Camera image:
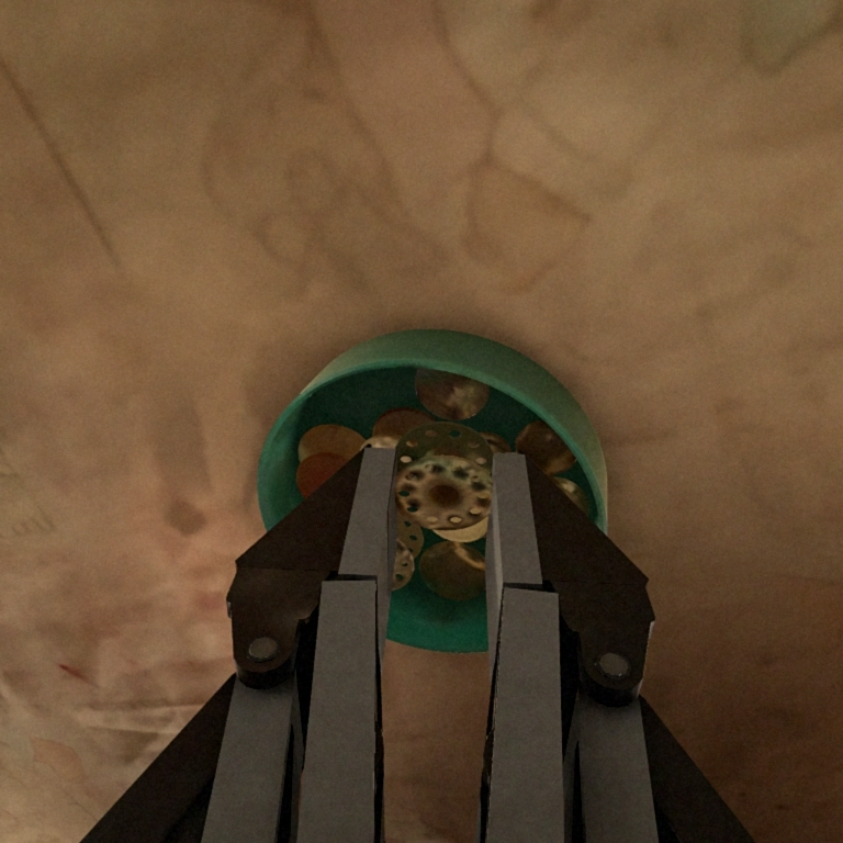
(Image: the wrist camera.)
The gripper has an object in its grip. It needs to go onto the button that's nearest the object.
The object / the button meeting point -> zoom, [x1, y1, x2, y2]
[290, 330, 550, 590]
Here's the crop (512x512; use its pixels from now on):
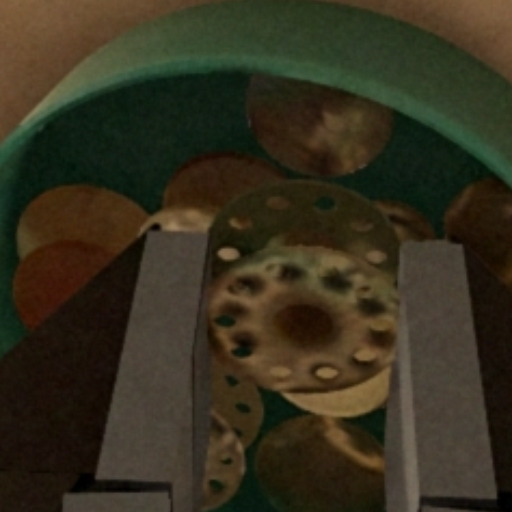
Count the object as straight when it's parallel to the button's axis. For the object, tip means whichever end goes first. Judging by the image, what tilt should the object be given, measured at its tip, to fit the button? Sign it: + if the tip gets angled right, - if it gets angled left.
13°
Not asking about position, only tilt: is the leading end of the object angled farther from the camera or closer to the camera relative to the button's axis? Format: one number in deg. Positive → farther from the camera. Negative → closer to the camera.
-5
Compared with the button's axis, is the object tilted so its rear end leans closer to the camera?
no
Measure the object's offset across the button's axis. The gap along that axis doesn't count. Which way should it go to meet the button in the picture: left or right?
Left
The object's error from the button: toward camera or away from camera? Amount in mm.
Away from camera, 3 mm.
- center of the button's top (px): (316,115)
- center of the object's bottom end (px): (302,252)
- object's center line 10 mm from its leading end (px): (299,320)
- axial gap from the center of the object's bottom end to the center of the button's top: 23 mm
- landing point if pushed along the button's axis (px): (343,146)
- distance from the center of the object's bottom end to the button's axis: 5 mm
